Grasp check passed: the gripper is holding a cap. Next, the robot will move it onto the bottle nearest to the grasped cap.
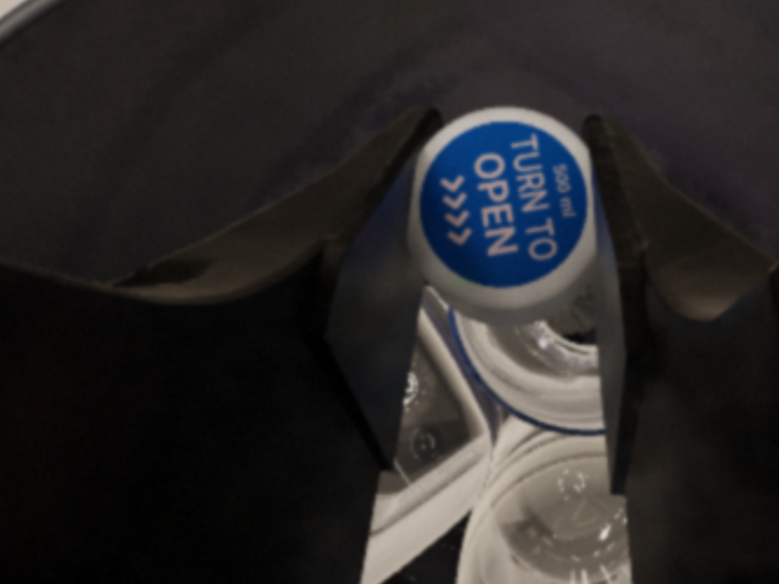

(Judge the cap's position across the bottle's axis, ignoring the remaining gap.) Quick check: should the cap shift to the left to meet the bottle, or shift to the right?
It should shift to the right.
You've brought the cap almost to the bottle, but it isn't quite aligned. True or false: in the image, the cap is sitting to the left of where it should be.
True
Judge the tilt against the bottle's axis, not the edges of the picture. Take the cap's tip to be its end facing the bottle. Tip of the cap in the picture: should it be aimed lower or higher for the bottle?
higher
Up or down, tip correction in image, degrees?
Up 8°
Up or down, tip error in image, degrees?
Down 8°
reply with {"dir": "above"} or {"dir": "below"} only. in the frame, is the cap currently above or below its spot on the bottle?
{"dir": "above"}
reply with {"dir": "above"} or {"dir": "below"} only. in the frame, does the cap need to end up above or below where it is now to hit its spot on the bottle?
{"dir": "below"}
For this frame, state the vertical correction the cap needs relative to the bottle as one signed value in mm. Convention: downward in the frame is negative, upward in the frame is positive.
-9 mm
